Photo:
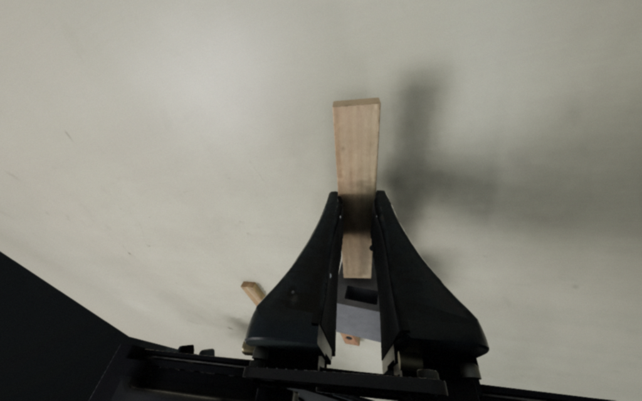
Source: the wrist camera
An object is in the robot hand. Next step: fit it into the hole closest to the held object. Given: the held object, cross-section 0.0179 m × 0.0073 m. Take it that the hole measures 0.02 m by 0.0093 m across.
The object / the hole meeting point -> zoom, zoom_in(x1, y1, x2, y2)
zoom_in(300, 190, 450, 340)
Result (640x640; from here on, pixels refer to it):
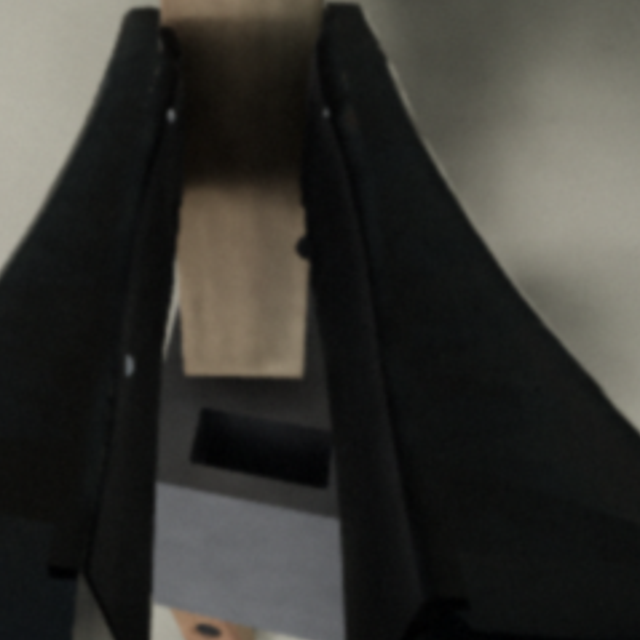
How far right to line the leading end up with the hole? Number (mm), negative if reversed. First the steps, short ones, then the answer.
Leading end at (243, 357), hole at (261, 446)
Gap along the axis ≈ 4.8 mm
Pushed straight in, it lands at (243, 375)
Its miss has a component of 15.0 px left
Scale that way ≈ 6.63 px/mm
Offset = 15.0 / 6.63 = 2.3 mm
Final answer: 2.3
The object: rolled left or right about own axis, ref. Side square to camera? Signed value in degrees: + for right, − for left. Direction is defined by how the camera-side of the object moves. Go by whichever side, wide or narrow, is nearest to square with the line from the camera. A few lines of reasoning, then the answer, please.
Across its leading end, its midline runs from (185, 356) to (302, 358)
Square to the camera, that would run from (185, 355) to (302, 359)
So it's rolled about 1° right
Final answer: 1
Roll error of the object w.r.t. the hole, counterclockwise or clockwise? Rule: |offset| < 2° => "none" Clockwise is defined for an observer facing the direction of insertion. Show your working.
Across its leading end, its midline runs from (185, 356) to (302, 358)
Matched to the hole, that would run from (186, 347) to (301, 367)
So it's rolled about 11° counterclockwise
Final answer: counterclockwise
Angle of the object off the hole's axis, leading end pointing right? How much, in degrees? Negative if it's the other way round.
-1
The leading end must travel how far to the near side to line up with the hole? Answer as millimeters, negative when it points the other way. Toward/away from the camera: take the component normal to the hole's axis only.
12.2
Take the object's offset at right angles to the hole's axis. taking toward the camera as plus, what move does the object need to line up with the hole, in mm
+12.2 mm
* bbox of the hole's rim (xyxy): [188, 407, 333, 489]
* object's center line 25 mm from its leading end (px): (242, 249)
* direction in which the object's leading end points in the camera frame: [0.10, 0.79, 0.60]
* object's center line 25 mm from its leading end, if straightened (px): (238, 249)
